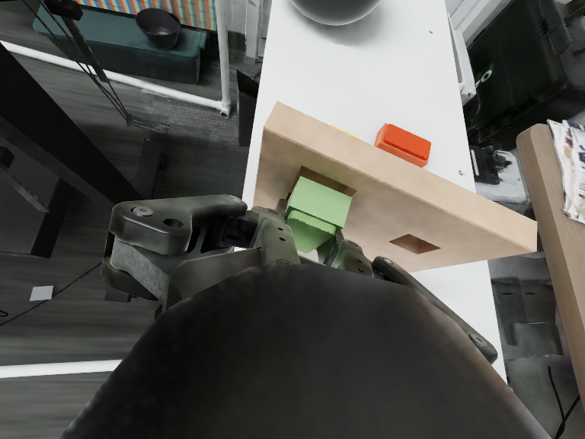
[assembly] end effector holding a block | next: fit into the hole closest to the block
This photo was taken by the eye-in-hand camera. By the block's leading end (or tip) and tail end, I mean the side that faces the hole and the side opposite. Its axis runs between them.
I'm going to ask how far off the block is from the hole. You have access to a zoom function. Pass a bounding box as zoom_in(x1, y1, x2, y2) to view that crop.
zoom_in(250, 140, 410, 300)
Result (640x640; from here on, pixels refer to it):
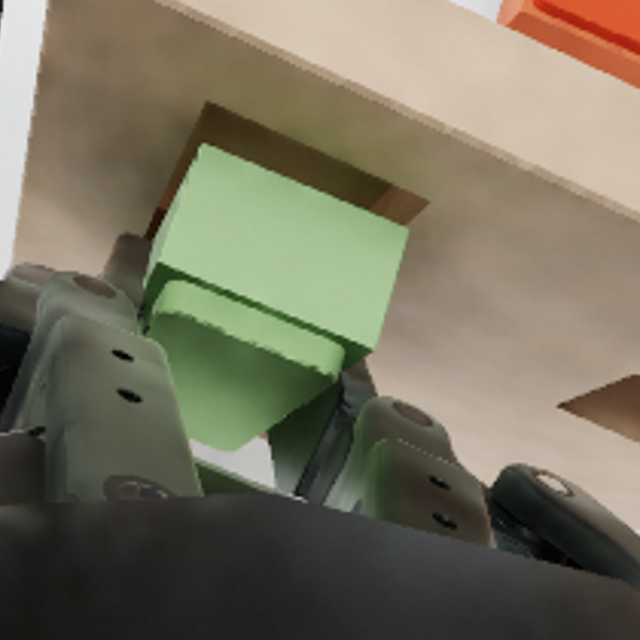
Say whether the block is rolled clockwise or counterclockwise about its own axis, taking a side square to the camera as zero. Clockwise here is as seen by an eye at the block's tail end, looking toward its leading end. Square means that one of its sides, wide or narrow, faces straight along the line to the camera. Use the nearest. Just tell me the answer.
clockwise
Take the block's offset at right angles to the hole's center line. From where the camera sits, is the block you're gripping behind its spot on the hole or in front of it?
Behind
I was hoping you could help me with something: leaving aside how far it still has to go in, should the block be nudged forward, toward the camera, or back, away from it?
forward
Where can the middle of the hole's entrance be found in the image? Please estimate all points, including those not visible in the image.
(253, 240)
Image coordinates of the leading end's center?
(246, 265)
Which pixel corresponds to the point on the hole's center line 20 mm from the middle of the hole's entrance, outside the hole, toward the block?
(212, 348)
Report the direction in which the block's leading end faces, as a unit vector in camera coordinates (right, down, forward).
[0.32, -0.88, 0.35]
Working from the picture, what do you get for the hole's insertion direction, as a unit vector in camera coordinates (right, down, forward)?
[0.35, -0.87, 0.35]
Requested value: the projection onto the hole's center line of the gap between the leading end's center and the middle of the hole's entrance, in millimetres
2
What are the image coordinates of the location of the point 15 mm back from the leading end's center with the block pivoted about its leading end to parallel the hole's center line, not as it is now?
(215, 343)
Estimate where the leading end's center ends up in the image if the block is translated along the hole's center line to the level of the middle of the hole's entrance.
(249, 256)
